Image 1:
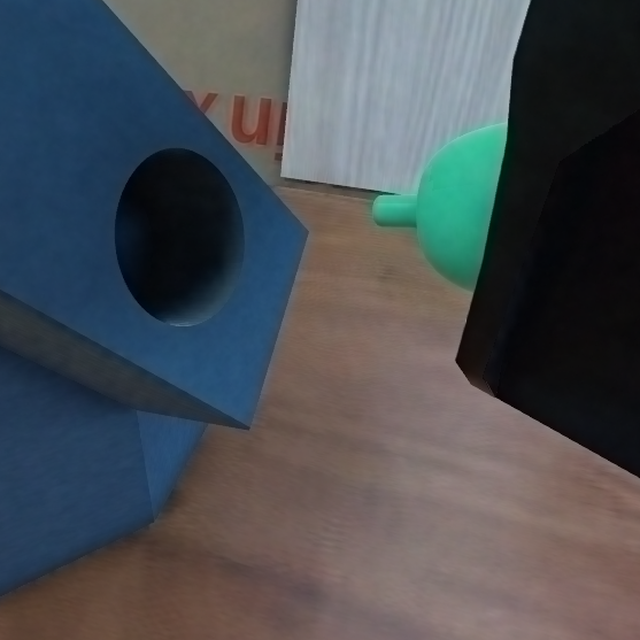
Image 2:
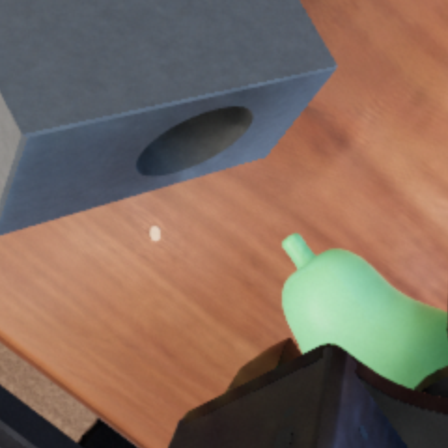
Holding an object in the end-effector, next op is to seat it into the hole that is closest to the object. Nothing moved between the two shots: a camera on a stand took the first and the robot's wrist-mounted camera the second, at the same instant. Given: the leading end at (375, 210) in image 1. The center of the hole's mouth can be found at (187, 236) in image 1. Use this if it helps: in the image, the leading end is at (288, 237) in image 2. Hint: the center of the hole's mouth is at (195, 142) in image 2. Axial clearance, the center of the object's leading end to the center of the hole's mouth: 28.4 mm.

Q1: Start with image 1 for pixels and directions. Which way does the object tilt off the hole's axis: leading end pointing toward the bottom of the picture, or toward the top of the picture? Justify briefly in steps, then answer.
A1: Leading end at (375, 210)
10 mm back along its center line: (450, 211)
If it were straight, that would be at (447, 204)
The difference has a component of 7.6 px toward the bottom of the picture
At about 7.87 px/mm, that's 7.6 / 7.87 = 1.0 mm
Its rear end leans asin(1.0 / 10) = 6° that way, so its leading end points toward the top of the picture
Final answer: up
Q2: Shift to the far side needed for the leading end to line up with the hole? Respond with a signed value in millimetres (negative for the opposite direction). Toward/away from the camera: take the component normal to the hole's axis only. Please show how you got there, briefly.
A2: Image 1: leading end at (375, 210), hole at (187, 236)
Image 2: leading end at (288, 237), hole at (195, 142)
Let g be the gap along the axis, d the offset away from image 1's camera, and s the offset downward in image 1
s ≈ -1.4 mm
In image 1 it looks 25.4 mm out along the axis: 0.71 g + 0.71 d + 0.01 s = 25.4
In image 2 it looks 7.4 mm across the axis (right is positive): 1.0 d + 0.09 s = 7.4
Solving: g = 28.3 mm, d = 7.5 mm
Final answer: -7.5
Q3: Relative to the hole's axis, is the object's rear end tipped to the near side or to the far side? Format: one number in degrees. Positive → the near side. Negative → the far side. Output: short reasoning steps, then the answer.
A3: If it were straight, the object would be seen about 64° from end-on
It's seen about 70° from end-on
Its rear end leans 70 - 64 = 6° to the far side, so its leading end points to the near side
Final answer: -6
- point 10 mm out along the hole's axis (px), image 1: (237, 232)
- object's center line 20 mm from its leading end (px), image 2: (344, 314)
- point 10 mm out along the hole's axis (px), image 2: (217, 181)
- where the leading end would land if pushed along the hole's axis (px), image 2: (225, 123)
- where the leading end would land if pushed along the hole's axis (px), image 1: (219, 225)
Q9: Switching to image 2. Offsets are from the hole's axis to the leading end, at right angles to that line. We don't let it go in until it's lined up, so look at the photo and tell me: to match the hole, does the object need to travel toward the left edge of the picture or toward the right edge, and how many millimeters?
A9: Toward the left edge, 7.5 mm
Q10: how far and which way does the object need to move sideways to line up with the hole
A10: 7.5 mm left
